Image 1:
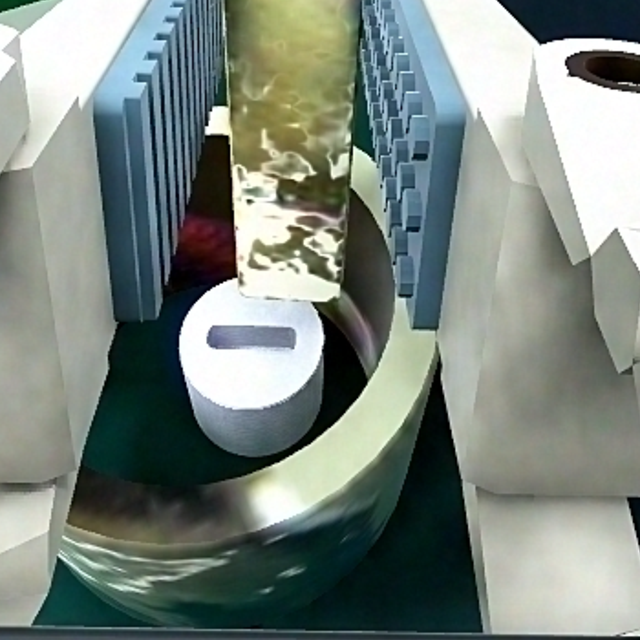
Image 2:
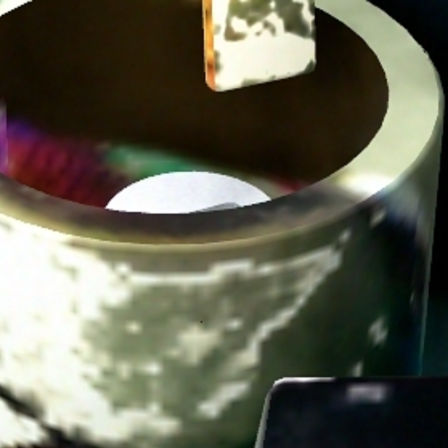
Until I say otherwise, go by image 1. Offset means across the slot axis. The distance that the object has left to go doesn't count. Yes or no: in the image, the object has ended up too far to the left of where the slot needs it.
No
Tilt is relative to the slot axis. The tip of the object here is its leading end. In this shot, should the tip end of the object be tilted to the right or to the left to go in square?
It should be tilted to the right.
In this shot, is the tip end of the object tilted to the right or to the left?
It's tilted to the left.
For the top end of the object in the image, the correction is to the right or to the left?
left
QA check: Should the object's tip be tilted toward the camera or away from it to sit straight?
The tip should be tilted 8° away from the camera.
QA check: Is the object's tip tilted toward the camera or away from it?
The tip is tilted 8° toward the camera.
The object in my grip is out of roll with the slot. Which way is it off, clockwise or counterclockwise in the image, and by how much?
Clockwise, by 2°.
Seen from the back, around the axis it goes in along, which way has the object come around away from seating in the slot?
Clockwise
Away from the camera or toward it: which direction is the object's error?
Toward the camera.
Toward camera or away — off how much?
7.9 mm toward the camera.
